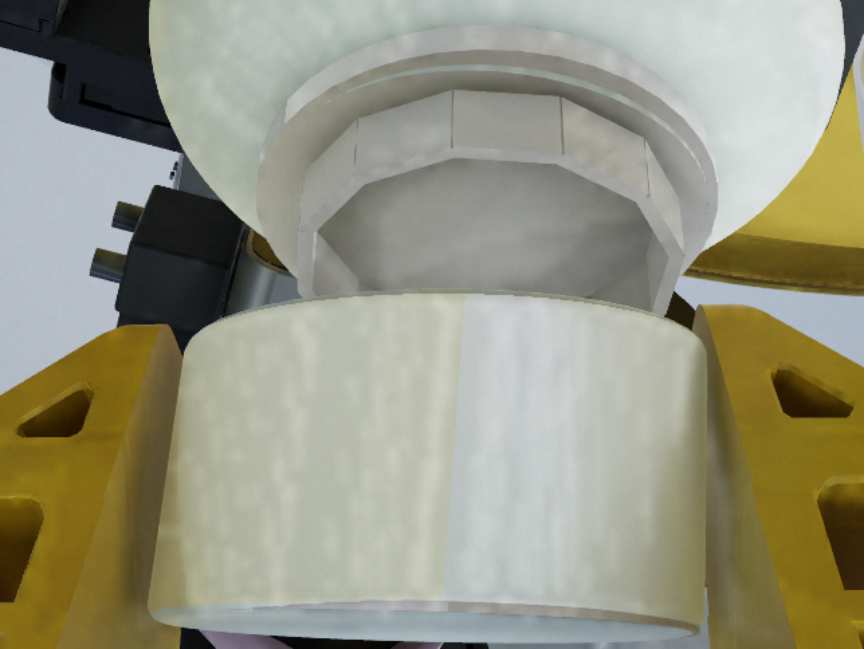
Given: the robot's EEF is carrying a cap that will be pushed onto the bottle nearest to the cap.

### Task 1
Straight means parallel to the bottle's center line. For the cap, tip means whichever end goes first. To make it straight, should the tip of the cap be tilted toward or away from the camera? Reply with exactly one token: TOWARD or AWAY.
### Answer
AWAY
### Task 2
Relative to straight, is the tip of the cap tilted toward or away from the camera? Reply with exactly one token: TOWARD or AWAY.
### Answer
TOWARD
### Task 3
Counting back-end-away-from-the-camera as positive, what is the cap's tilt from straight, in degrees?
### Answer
21 degrees
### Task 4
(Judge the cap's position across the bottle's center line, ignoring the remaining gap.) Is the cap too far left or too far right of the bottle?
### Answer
left
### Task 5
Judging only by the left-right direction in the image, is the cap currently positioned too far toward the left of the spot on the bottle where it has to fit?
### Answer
Yes
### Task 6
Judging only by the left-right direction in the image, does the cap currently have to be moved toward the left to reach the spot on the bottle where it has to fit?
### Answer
No
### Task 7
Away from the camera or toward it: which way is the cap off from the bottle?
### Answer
toward
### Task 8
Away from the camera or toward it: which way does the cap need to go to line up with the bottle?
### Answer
away
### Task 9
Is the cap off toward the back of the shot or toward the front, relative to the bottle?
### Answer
Toward the front
